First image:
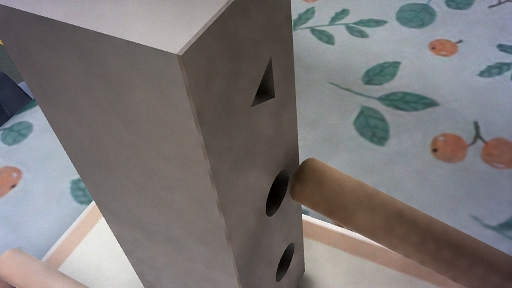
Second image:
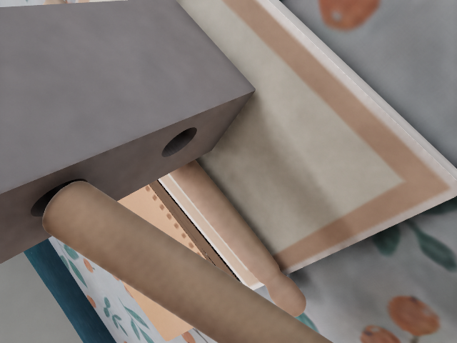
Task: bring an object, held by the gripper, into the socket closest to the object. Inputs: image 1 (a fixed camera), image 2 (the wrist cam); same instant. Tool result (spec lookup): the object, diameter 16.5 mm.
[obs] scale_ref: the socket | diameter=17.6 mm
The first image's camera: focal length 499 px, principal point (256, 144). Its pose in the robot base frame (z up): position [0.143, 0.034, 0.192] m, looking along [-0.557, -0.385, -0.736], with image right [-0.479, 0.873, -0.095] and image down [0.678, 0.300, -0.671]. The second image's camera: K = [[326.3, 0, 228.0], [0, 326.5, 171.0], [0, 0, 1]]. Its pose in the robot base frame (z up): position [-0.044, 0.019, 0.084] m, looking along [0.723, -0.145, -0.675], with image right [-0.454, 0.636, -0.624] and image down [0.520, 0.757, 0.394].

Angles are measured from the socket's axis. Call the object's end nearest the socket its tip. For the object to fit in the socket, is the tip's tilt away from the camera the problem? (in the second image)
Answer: No
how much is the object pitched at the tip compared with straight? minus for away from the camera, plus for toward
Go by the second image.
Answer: +1.5°
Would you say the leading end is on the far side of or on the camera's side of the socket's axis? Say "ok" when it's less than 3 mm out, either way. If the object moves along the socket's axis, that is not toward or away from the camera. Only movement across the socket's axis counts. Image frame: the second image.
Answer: camera's side
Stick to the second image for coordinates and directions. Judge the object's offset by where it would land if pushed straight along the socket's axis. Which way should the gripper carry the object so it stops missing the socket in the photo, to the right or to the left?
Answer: It should carry it to the right.
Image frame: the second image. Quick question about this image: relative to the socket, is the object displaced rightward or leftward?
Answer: It's displaced leftward.
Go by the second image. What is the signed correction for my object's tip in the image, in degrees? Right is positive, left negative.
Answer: 19.0°
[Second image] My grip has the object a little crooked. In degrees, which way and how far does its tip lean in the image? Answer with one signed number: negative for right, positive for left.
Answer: 19.0°
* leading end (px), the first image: (293, 173)
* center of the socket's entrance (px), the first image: (277, 192)
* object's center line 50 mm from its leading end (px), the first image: (425, 240)
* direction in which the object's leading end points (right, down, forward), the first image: [-0.89, -0.45, 0.09]
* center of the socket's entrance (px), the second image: (60, 197)
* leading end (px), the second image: (56, 198)
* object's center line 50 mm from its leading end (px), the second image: (207, 297)
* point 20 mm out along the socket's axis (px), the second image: (99, 250)
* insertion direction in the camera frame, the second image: [-0.64, -0.76, 0.15]
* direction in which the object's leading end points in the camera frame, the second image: [-0.83, -0.55, -0.02]
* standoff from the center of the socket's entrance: 2.7 mm
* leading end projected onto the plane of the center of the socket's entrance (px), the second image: (50, 191)
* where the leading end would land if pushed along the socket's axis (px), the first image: (286, 171)
